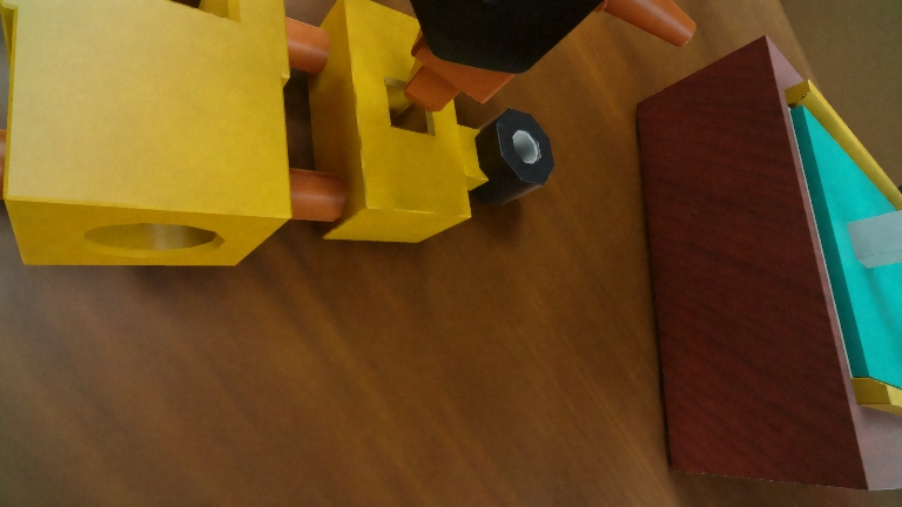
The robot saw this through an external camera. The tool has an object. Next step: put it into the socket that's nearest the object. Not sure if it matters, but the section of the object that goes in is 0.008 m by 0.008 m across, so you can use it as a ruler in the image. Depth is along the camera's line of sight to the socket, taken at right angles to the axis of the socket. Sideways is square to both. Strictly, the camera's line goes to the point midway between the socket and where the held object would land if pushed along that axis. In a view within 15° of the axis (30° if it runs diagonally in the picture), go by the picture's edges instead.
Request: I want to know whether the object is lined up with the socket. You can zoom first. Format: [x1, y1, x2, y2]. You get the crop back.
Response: [360, 40, 480, 160]
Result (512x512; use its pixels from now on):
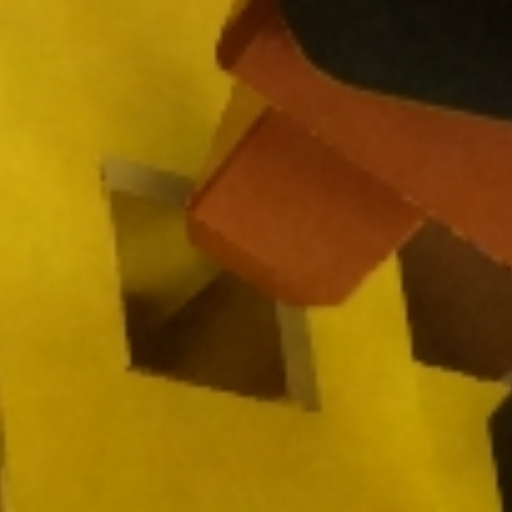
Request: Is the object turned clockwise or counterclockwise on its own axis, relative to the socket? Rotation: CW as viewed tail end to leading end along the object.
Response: clockwise
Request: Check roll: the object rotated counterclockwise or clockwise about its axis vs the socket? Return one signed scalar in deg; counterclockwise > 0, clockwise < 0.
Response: -26
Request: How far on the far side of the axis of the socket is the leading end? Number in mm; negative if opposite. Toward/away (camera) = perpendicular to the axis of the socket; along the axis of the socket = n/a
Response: 1.7
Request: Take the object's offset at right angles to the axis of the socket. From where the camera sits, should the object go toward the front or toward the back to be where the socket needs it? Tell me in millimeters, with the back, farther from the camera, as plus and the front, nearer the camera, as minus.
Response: -1.7 mm
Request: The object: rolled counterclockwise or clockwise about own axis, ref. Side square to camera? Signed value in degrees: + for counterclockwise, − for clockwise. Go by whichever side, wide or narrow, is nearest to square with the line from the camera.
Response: 15
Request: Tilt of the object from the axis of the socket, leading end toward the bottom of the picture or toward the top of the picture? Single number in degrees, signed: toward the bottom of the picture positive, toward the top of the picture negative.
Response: 5
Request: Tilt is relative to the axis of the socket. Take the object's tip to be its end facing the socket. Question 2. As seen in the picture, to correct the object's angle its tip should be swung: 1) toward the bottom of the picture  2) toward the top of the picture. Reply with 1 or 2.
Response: 2
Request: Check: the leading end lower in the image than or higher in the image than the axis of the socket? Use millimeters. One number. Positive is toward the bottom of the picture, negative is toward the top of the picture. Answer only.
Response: -0.4
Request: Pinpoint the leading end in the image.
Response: (254, 235)
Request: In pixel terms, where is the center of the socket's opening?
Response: (212, 285)
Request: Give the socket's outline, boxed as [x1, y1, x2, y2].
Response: [109, 165, 309, 399]
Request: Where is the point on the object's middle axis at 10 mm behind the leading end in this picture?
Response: (369, 102)
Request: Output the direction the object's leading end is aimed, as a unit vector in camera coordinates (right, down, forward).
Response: [-0.53, 0.28, 0.80]
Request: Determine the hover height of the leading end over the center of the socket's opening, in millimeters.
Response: 2.4 mm
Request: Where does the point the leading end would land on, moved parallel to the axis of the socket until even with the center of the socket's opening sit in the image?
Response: (224, 261)
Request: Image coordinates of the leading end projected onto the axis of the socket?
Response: (241, 259)
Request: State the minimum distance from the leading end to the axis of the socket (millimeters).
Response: 1.7 mm
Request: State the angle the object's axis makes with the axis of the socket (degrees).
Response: 6 degrees
